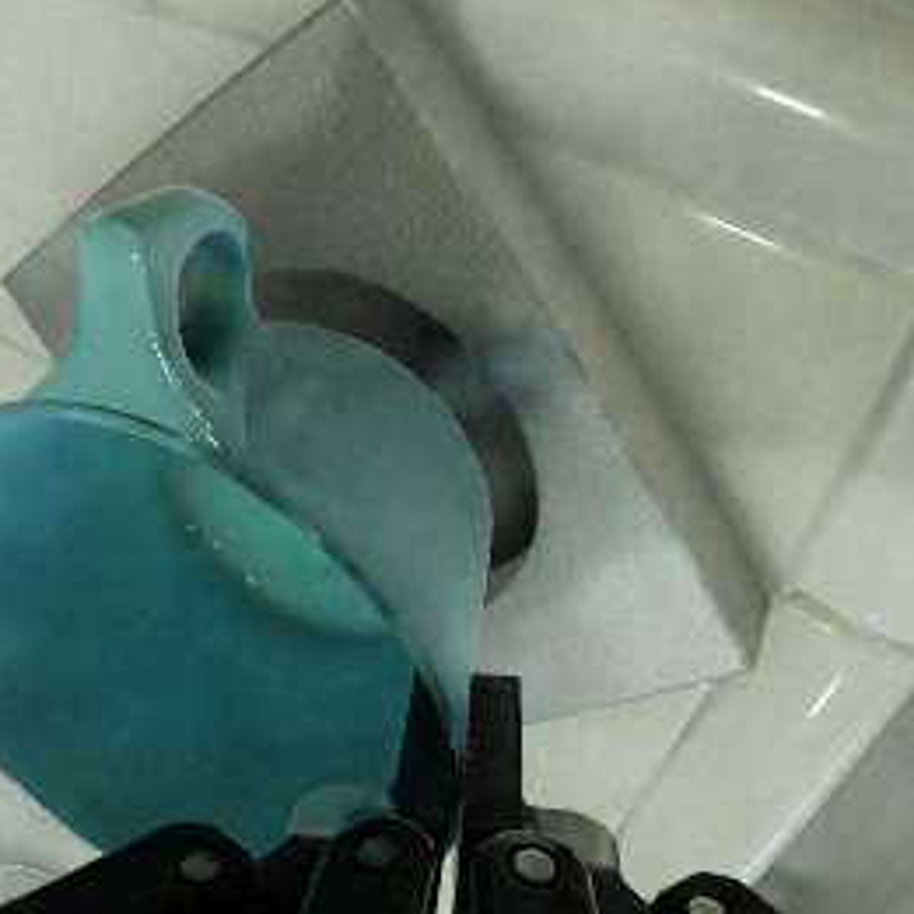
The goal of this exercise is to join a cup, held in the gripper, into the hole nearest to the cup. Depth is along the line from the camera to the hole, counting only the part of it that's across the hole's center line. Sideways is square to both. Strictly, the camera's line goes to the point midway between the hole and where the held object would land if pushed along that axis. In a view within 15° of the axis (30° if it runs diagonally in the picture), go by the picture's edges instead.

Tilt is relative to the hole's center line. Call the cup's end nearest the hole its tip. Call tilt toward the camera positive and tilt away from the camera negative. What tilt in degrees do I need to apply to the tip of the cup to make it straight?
+2.4°
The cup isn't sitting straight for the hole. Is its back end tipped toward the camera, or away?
Toward
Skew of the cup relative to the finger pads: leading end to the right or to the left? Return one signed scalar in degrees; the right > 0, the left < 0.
14.7
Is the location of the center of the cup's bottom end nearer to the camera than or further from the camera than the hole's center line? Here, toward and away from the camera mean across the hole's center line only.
Further
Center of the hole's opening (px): (341, 462)
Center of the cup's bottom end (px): (320, 483)
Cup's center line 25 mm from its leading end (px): (261, 558)
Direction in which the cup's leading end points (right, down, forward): [0.36, -0.51, 0.78]
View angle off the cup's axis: 41.0 degrees
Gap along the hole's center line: 5 mm
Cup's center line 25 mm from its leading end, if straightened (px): (252, 555)
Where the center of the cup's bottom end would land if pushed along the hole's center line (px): (331, 471)
